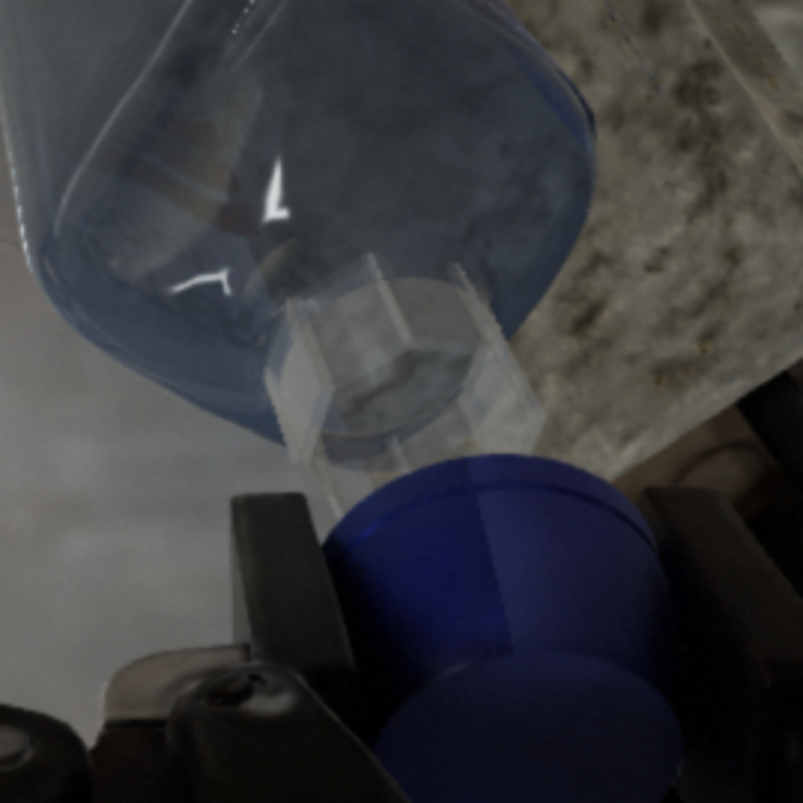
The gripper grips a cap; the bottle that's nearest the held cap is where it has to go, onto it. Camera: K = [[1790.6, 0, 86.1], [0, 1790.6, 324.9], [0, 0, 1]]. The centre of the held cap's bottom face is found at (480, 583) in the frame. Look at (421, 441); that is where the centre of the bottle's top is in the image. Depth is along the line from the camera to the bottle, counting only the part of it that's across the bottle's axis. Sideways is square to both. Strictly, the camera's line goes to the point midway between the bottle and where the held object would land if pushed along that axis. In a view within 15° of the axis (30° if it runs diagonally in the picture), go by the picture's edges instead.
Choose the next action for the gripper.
Swing the cap's tail end 7 degrees to the right, pivoting on its leading end. Shift the cap 1 mm further from the camera. Then slide it straight on.
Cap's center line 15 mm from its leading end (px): (509, 705)
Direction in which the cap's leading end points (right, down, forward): [0.01, -0.56, 0.83]
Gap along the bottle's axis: 23 mm
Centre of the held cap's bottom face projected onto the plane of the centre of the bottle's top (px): (415, 435)
